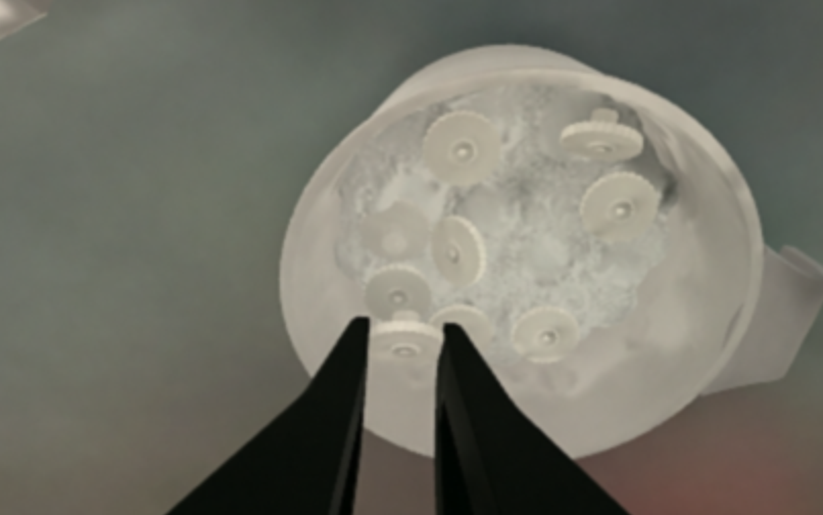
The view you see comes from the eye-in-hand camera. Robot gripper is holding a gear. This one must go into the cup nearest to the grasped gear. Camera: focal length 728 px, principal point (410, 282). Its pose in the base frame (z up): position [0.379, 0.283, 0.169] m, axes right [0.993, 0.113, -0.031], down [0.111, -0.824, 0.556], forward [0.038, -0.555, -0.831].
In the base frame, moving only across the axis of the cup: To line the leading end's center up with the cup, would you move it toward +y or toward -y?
+y
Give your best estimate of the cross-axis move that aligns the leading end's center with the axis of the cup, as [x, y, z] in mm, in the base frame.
[21.3, 2.7, 0.0]
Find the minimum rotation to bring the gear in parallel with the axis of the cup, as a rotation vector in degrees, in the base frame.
[-26, -2, 0]
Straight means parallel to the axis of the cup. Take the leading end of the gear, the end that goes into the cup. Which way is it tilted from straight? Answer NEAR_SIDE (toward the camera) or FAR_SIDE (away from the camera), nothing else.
NEAR_SIDE
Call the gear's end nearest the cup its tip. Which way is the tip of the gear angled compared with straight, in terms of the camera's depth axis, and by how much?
Toward the camera, 26°
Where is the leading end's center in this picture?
(406, 316)
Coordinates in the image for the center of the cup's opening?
(516, 305)
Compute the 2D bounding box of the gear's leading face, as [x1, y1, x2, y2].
[392, 309, 419, 322]
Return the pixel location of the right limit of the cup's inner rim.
(747, 294)
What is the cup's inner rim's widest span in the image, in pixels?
460 px
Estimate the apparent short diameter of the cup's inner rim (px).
373 px
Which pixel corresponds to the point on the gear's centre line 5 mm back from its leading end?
(405, 339)
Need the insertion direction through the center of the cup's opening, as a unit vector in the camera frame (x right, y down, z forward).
[0.03, -0.56, 0.83]
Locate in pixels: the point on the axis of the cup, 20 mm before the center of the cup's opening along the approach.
(526, 372)
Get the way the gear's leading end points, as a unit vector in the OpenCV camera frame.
[0.04, -0.86, 0.50]
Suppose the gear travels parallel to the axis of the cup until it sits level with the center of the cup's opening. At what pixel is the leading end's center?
(406, 304)
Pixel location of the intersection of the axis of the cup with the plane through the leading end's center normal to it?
(517, 317)
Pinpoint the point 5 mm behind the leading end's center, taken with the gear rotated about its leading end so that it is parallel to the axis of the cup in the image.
(405, 332)
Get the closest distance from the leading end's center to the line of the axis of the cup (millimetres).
21 mm
